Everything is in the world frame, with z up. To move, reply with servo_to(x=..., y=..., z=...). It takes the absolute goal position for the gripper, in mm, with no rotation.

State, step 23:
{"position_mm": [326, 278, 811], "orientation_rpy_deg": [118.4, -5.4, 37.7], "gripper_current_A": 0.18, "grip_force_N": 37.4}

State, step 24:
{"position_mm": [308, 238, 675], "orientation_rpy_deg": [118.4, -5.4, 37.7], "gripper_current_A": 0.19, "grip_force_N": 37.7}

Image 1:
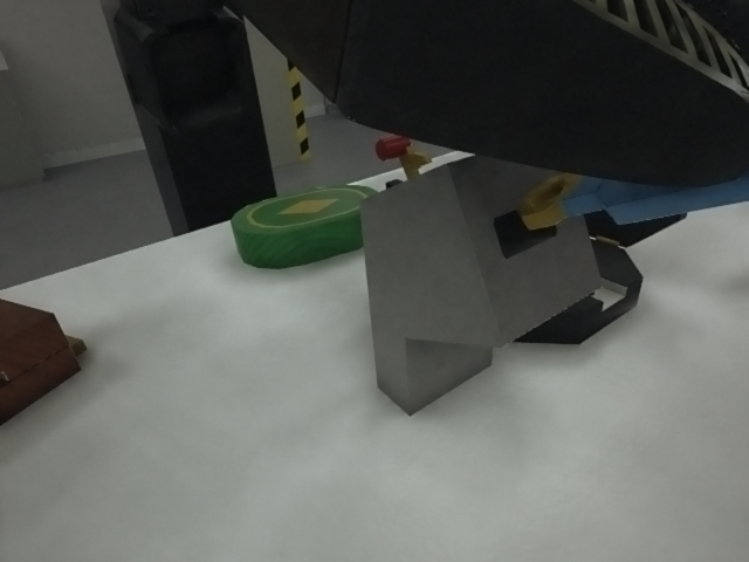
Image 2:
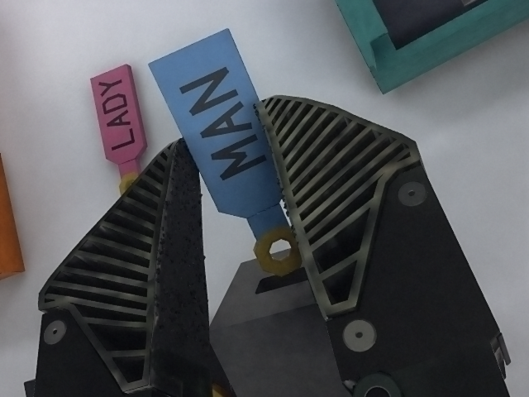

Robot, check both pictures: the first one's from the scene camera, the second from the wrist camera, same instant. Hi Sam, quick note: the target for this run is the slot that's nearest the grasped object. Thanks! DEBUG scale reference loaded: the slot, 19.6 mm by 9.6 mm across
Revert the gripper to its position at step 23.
servo_to(x=326, y=278, z=811)
